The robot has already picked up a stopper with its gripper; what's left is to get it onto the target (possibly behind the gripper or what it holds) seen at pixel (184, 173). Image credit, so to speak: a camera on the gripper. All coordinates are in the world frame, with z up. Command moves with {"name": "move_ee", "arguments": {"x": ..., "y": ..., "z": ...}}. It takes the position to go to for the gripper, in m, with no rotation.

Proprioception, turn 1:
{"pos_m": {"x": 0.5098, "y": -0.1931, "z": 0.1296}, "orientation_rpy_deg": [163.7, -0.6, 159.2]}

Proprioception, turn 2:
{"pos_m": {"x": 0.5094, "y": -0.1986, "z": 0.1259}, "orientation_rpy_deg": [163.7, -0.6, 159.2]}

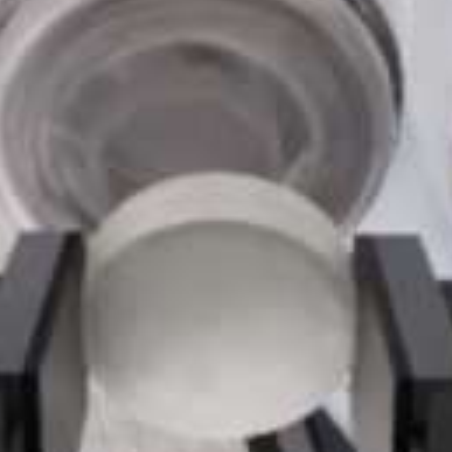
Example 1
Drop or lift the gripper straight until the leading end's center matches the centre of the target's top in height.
{"name": "move_ee", "arguments": {"x": 0.5094, "y": -0.1986, "z": 0.1075}}
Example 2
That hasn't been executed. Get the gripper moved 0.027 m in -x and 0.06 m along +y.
{"name": "move_ee", "arguments": {"x": 0.4824, "y": -0.1386, "z": 0.1259}}
